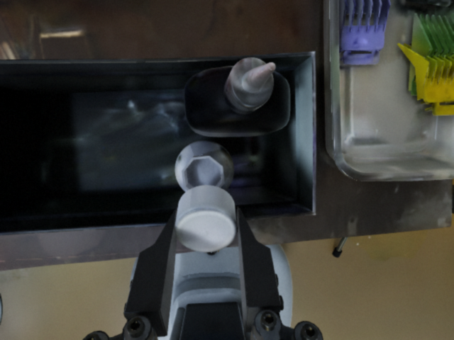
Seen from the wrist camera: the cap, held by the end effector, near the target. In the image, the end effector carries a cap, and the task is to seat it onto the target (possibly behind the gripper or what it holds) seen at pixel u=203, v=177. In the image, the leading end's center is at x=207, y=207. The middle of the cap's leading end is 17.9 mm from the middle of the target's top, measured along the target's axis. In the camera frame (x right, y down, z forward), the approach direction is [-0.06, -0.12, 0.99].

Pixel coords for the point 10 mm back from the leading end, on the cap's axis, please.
x=207, y=220
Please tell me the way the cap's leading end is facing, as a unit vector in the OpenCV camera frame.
[-0.06, -0.56, 0.82]
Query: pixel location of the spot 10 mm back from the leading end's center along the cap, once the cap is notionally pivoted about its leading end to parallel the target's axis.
x=206, y=212
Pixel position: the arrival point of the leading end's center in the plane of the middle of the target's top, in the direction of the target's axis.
x=207, y=200
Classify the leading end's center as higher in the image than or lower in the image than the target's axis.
lower
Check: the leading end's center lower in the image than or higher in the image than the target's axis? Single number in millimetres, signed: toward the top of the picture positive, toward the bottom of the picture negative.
-14.6
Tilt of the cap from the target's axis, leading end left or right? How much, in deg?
1° left
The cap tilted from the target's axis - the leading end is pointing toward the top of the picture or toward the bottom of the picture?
up
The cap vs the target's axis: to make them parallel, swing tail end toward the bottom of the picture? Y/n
no
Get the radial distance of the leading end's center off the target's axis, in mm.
14.8
